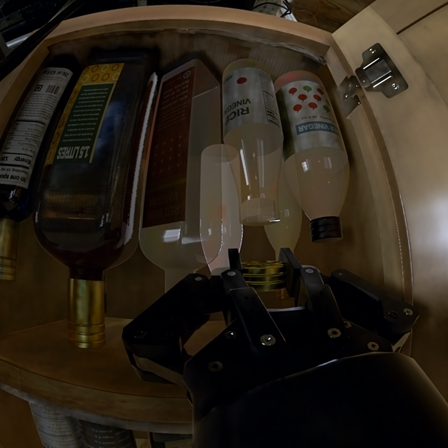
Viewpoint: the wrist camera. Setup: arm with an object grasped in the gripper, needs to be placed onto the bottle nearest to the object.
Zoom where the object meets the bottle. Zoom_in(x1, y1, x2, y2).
zoom_in(200, 140, 340, 280)
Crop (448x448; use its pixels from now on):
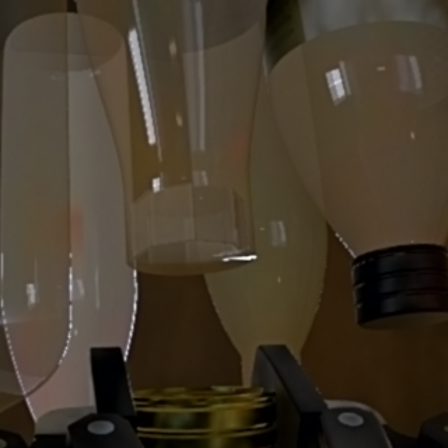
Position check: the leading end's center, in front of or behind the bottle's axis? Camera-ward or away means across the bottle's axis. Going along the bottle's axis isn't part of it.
in front
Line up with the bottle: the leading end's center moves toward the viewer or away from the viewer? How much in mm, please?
away, 14.8 mm
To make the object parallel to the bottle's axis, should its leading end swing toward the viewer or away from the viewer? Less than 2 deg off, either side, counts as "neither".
away
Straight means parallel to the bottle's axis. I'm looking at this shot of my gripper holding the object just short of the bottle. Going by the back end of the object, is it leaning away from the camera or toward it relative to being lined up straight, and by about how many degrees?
Away from the camera, 8°
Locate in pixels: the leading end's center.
(198, 391)
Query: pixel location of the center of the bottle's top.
(191, 259)
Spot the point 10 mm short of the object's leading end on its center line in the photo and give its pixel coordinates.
(198, 437)
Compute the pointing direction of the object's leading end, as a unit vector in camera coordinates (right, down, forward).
[-0.02, -0.99, 0.11]
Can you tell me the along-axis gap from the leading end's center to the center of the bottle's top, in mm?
33.6 mm
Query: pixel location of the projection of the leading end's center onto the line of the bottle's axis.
(197, 396)
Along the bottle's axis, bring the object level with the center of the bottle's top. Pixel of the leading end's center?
(190, 243)
